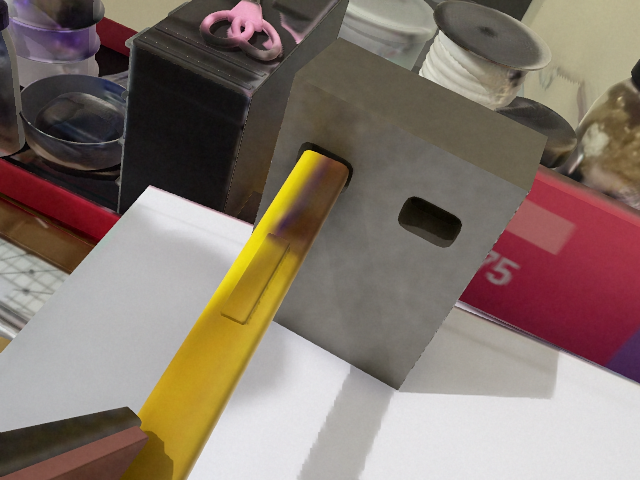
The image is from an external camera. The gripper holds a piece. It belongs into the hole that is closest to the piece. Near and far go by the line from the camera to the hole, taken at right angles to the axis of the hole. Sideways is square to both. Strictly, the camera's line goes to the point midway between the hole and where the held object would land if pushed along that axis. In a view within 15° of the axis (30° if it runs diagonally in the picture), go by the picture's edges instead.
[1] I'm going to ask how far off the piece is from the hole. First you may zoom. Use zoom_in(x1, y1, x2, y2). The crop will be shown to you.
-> zoom_in(210, 90, 400, 280)
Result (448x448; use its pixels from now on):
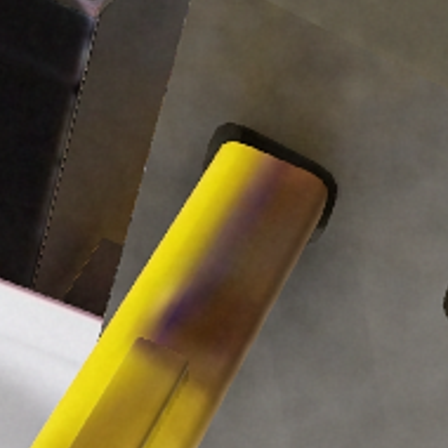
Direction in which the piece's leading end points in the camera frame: [0.36, -0.68, 0.64]
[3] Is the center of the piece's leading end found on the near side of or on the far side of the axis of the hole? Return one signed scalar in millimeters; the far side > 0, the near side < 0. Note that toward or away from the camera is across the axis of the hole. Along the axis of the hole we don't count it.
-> -3.8
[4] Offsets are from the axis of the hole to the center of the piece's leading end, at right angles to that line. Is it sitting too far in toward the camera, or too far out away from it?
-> Too far in toward the camera
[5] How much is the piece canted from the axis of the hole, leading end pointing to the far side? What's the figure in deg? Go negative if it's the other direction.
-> -6
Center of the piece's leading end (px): [275, 175]
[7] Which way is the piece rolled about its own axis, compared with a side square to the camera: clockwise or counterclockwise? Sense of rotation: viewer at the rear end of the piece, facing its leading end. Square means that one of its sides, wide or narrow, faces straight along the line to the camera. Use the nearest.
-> Counterclockwise
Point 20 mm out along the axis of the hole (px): [195, 268]
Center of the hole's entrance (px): [267, 184]
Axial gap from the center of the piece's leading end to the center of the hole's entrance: 2.6 mm
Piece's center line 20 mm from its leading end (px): [211, 284]
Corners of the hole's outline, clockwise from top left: [218, 112], [345, 177], [315, 253], [194, 190]
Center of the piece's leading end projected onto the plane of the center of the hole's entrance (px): [284, 165]
